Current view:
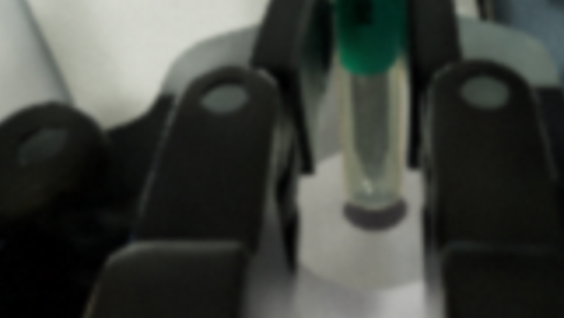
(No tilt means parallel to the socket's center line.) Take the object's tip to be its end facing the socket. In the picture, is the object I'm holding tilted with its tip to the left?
Yes
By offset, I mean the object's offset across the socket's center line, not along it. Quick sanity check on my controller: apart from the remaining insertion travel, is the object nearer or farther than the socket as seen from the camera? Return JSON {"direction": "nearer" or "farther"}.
{"direction": "nearer"}
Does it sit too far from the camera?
No.
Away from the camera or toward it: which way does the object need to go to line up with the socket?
away
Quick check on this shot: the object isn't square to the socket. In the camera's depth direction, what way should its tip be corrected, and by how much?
Toward the camera, 6°
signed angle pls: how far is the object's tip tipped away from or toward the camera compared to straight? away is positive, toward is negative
+6°
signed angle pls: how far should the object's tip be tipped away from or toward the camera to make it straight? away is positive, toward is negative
-6°
